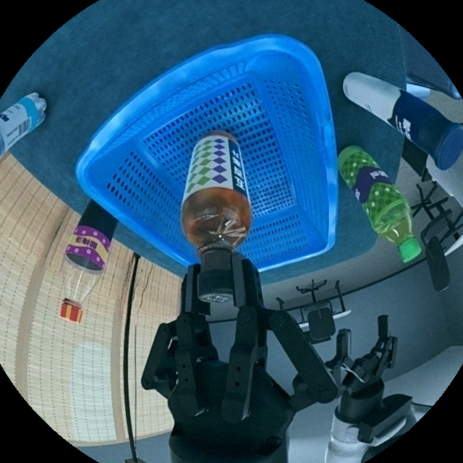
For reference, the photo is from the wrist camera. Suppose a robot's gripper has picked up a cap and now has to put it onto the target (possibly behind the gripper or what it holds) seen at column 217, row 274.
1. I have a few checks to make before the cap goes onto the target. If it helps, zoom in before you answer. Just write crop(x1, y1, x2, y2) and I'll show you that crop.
crop(160, 240, 260, 340)
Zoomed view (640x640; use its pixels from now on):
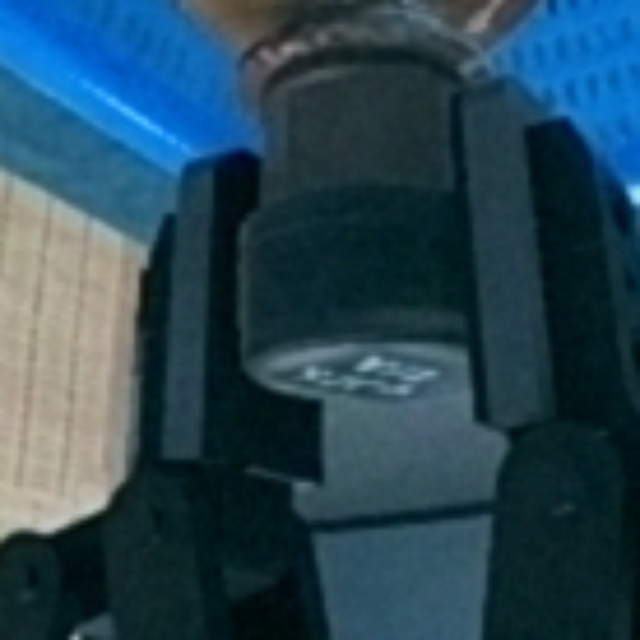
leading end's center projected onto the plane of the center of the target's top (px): (373, 210)
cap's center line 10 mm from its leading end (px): (376, 319)
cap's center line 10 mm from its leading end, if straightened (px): (376, 319)
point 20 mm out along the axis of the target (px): (371, 388)
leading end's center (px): (374, 234)
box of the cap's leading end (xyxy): [240, 181, 507, 278]
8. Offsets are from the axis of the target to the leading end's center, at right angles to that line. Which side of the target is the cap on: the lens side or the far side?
the lens side
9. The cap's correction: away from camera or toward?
Away from the camera.
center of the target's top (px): (367, 222)
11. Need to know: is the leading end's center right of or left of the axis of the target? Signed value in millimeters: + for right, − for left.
0.8
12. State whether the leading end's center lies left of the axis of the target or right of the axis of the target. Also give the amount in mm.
0.8 mm right
